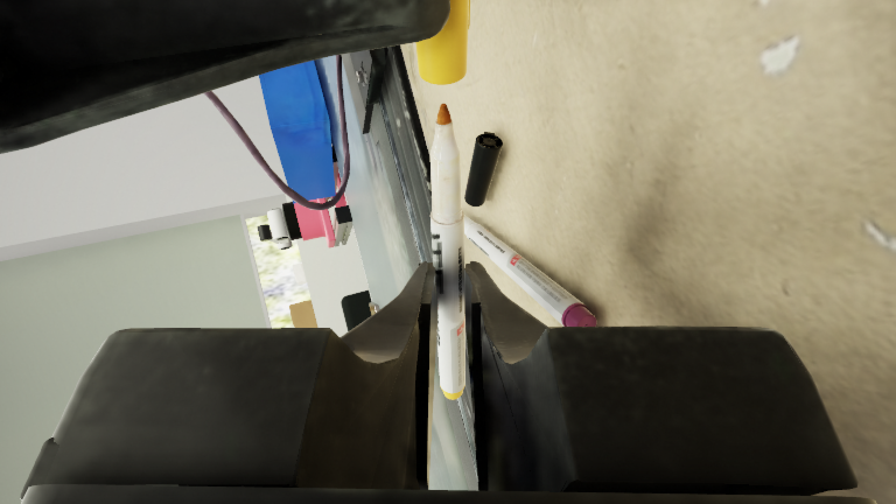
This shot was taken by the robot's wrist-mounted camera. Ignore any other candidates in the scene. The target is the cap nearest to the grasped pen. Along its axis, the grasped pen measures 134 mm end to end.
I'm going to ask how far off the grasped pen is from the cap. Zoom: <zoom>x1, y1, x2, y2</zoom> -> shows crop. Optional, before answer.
<zoom>330, 10, 520, 200</zoom>
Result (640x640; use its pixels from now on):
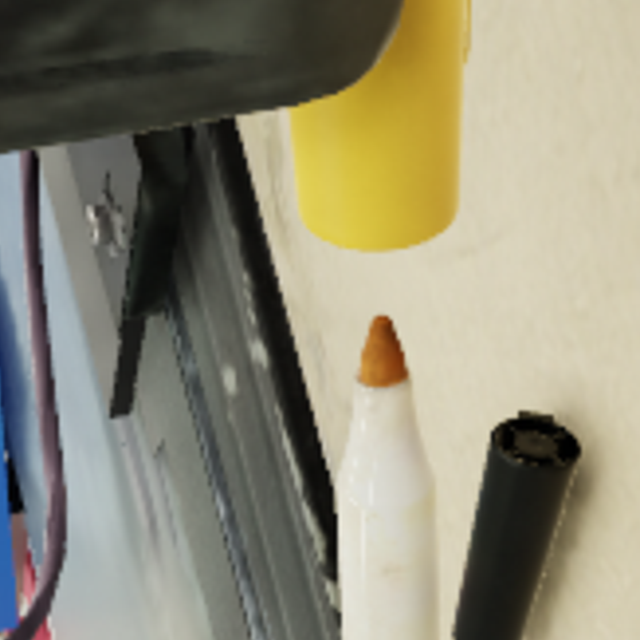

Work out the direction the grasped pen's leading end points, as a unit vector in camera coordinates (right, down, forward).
[-0.02, -0.73, -0.69]

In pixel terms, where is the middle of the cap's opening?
(379, 206)

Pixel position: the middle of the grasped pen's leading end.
(381, 316)

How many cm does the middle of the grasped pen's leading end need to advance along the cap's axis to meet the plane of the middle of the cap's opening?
0.83 cm

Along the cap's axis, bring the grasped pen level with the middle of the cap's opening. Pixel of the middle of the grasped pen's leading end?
(377, 208)

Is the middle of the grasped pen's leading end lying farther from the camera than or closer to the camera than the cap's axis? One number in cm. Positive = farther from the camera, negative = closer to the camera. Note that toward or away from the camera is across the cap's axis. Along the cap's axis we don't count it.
-0.02

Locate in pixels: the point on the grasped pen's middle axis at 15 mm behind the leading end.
(387, 500)

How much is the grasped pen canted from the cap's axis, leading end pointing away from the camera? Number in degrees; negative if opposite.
9

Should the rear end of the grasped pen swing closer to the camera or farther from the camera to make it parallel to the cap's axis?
farther

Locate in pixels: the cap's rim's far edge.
(377, 168)

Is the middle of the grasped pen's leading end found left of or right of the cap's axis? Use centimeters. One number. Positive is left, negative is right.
0.01

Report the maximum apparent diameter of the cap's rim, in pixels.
139

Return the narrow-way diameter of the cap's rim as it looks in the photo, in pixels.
78
